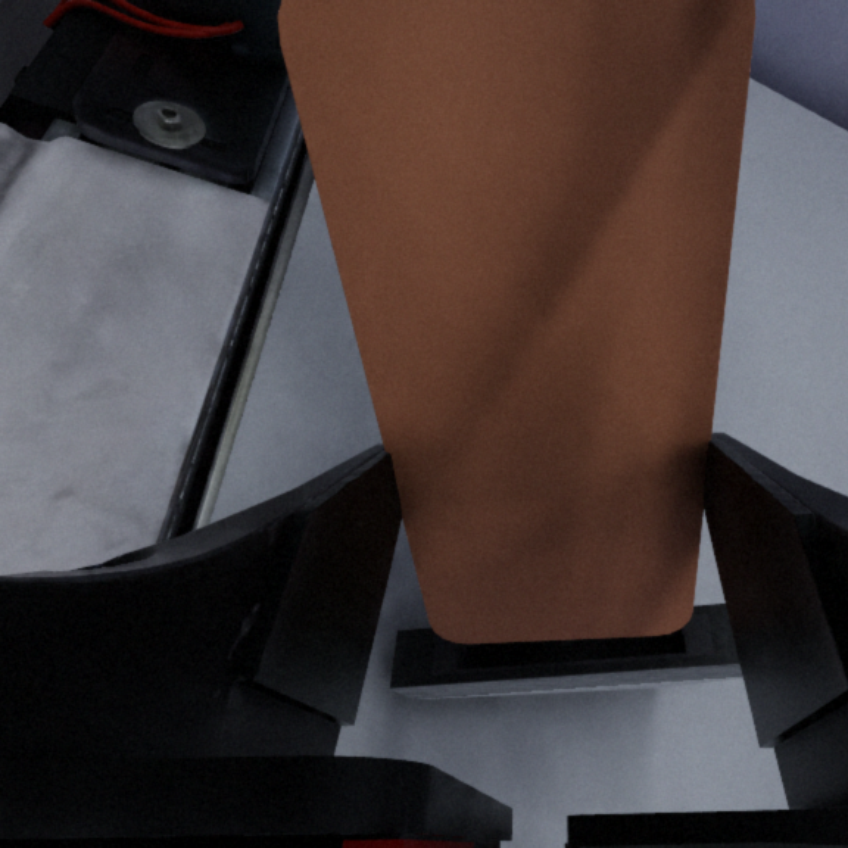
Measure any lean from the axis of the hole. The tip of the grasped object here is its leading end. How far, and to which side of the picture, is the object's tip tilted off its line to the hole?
6.1° to the left
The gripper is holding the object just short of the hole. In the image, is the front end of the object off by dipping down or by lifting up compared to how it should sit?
down
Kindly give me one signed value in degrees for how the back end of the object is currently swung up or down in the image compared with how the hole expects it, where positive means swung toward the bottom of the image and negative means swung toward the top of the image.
-23.1°
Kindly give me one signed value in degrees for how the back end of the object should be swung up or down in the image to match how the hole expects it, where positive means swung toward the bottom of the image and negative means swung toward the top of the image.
+23.1°
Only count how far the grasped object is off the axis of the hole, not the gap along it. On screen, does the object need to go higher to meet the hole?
Yes
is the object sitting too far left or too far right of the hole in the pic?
too far right
